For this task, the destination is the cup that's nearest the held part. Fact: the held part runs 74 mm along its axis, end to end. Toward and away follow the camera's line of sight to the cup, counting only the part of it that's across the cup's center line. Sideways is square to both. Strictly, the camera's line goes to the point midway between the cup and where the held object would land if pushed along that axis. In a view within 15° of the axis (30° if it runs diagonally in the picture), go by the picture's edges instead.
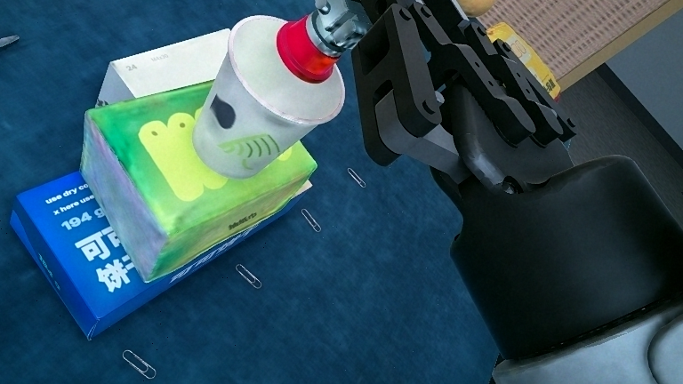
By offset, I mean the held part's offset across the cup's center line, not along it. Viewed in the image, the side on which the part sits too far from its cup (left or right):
Right

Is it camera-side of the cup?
No.

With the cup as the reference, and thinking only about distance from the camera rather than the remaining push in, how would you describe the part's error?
Further from the camera than the target

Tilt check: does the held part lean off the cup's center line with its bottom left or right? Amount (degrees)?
9° left

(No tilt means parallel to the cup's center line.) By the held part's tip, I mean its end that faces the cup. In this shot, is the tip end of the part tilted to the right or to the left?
It's tilted to the left.

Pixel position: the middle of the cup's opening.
(290, 67)

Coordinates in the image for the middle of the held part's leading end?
(301, 55)

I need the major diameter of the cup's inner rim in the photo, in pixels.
126

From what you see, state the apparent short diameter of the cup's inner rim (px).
78

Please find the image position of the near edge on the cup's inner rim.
(264, 101)

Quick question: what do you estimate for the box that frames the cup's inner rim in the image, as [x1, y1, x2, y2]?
[233, 19, 341, 119]

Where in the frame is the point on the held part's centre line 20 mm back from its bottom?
(324, 35)

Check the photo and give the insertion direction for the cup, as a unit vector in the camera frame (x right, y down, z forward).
[-0.54, 0.45, 0.71]

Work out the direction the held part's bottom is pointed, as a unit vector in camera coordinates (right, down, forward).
[-0.66, 0.36, 0.67]

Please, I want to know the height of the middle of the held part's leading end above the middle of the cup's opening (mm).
7

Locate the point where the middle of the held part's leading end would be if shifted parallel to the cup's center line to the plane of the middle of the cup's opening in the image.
(295, 64)

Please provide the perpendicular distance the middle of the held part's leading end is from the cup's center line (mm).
5
